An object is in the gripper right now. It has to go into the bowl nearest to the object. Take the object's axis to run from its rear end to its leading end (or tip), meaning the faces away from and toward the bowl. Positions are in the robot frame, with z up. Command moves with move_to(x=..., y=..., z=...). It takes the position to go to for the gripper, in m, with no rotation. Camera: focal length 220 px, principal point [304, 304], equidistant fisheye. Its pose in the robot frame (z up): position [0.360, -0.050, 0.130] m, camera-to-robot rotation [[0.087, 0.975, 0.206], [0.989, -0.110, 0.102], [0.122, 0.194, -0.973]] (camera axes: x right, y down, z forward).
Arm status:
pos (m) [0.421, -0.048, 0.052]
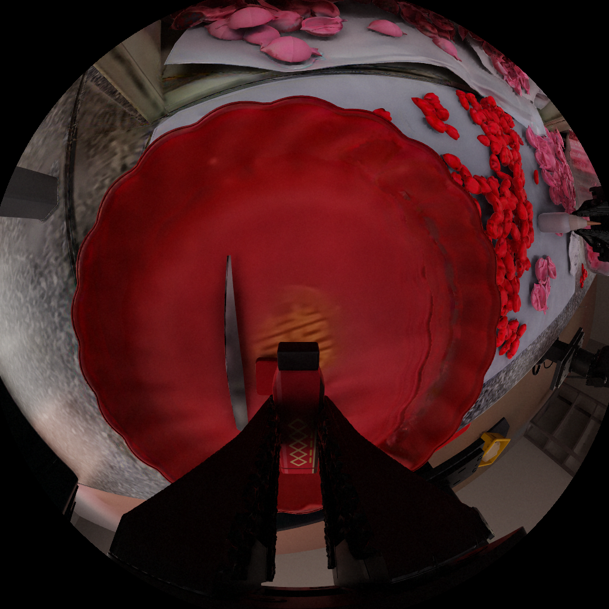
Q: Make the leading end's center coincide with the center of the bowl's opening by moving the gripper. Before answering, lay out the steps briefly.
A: Now at [0.421, -0.048, 0.052]
Move by [-0.012, 0.004, -0.007]
x: 0.421 - 0.012 = 0.409
y: -0.048 + 0.004 = -0.044
z: 0.052 - 0.007 = 0.045
Answer: move_to(x=0.409, y=-0.044, z=0.045)
